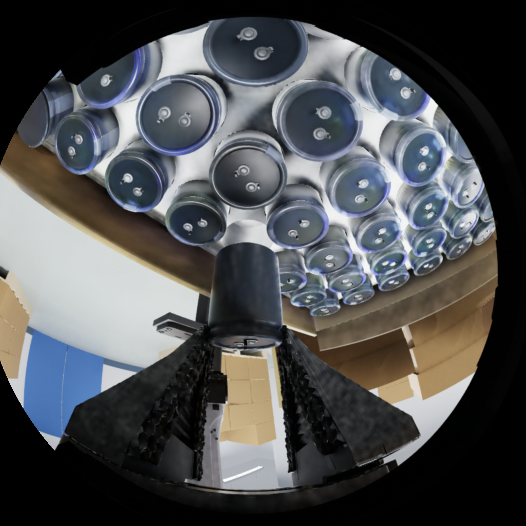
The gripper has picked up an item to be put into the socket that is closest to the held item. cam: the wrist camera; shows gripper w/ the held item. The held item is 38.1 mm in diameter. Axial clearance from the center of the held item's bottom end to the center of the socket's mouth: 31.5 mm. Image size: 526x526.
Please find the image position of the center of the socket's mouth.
(247, 239)
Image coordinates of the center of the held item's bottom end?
(246, 261)
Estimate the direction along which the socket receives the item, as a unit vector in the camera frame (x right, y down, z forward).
[-0.02, -0.81, 0.59]
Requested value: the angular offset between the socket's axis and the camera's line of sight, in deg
46.8
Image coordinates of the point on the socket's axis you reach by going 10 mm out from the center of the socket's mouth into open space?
(247, 249)
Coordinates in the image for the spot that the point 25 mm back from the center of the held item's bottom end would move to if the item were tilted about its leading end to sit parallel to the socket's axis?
(245, 298)
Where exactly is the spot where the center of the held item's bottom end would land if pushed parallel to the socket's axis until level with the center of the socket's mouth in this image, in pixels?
(248, 225)
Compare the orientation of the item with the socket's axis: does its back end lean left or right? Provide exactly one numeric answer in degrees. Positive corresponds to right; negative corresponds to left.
+0.5
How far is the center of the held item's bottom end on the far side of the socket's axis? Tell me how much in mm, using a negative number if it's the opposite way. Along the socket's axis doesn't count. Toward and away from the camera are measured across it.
-14.2
